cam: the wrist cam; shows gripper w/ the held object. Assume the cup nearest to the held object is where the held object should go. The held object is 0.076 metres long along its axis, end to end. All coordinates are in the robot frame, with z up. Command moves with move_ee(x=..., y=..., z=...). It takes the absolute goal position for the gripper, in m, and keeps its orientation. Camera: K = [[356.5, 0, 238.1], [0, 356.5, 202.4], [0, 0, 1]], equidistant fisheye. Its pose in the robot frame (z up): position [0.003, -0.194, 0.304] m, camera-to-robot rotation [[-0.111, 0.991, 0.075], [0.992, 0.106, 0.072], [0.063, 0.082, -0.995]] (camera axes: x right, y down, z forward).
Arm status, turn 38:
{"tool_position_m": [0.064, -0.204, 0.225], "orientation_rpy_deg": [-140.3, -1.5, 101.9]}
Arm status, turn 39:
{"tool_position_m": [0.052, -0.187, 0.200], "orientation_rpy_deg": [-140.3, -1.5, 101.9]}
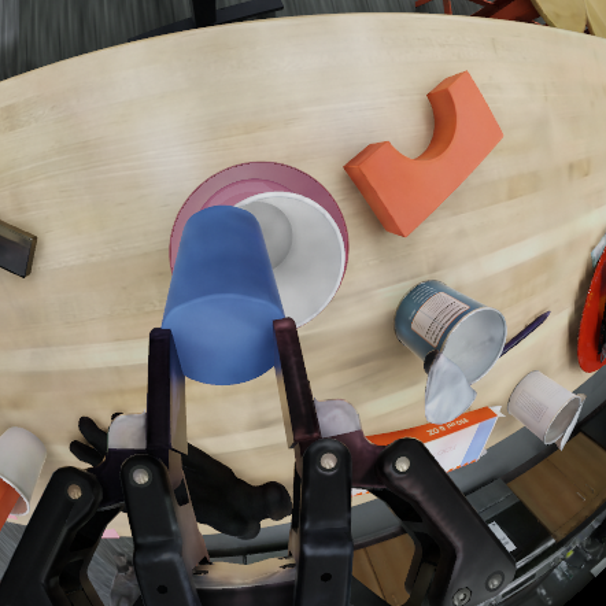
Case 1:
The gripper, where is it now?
[0.052, -0.187, 0.200]
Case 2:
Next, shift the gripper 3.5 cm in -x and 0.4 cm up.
move_ee(x=0.017, y=-0.187, z=0.204)
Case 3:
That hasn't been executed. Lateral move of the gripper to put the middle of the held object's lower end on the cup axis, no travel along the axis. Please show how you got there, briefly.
Now at [0.052, -0.187, 0.200]
Move by [0.013, 0.028, 0.000]
x: 0.052 + 0.013 = 0.065
y: -0.187 + 0.028 = -0.159
z: 0.200 + 0.000 = 0.200
Answer: move_ee(x=0.065, y=-0.159, z=0.200)
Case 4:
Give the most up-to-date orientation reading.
[-140.3, -1.5, 101.9]
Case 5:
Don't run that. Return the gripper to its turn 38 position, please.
move_ee(x=0.064, y=-0.204, z=0.225)
